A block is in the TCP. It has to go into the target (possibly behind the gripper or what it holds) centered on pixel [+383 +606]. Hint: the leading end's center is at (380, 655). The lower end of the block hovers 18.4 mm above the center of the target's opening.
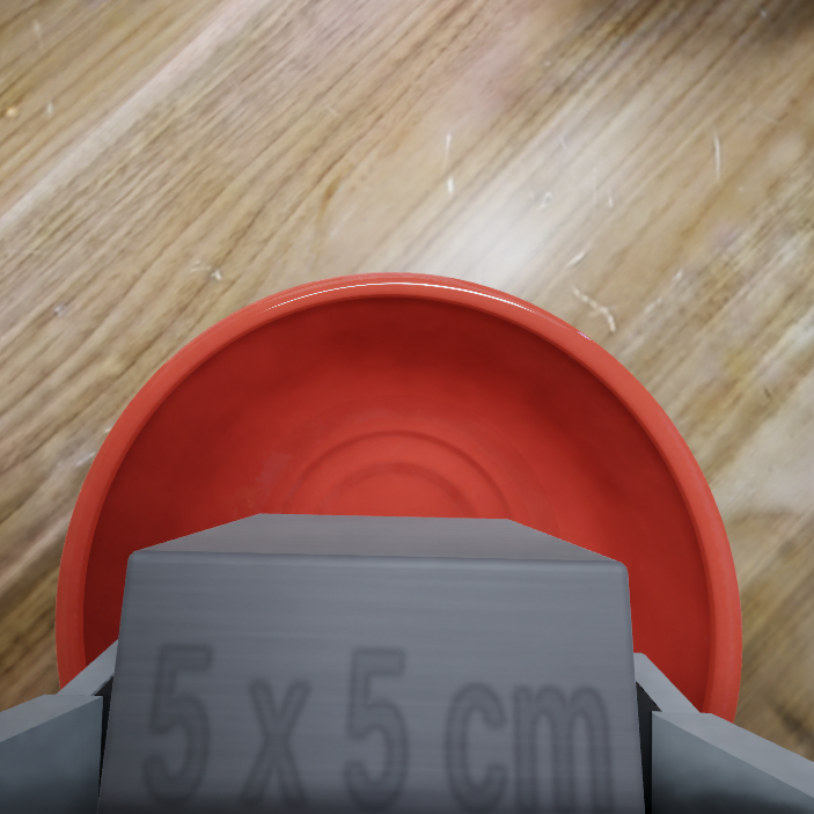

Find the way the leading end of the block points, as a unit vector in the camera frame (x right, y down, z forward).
[0.00, 0.20, 0.98]
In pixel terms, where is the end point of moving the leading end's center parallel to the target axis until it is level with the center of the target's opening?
(387, 620)
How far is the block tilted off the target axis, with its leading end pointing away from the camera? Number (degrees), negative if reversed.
6
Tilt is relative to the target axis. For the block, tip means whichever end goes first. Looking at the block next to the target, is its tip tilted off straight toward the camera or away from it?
Its tip is tilted off away from the camera.
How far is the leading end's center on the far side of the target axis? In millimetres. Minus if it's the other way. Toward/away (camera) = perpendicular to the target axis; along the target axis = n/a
3
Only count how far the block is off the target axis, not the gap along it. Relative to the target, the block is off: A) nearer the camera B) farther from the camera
B
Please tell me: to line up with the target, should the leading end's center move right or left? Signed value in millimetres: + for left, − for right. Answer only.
1
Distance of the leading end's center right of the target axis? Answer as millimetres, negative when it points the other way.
1
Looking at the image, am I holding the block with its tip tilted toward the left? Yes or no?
Yes
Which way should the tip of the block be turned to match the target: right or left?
Right
